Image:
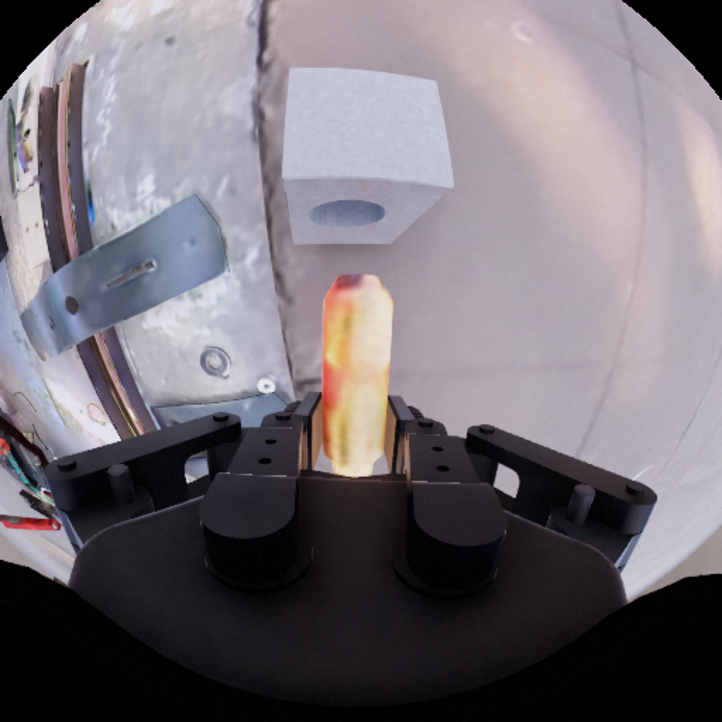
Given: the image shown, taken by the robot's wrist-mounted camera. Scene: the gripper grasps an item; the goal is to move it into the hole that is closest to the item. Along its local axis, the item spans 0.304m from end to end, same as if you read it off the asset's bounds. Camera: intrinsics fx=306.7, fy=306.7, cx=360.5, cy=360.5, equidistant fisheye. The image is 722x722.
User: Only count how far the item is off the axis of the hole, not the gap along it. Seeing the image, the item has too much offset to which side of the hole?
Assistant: The right

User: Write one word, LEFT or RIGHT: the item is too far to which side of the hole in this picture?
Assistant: RIGHT

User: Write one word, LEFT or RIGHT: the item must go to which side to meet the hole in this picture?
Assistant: LEFT

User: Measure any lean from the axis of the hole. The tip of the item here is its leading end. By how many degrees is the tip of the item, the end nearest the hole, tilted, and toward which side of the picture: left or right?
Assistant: 4° to the right

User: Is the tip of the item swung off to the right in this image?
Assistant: Yes.

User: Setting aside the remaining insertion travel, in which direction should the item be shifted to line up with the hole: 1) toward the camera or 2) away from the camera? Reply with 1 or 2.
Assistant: 1

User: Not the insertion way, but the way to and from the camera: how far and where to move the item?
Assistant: 5.7 mm closer to the camera

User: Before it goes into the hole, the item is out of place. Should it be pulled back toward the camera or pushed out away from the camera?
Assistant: Pulled back
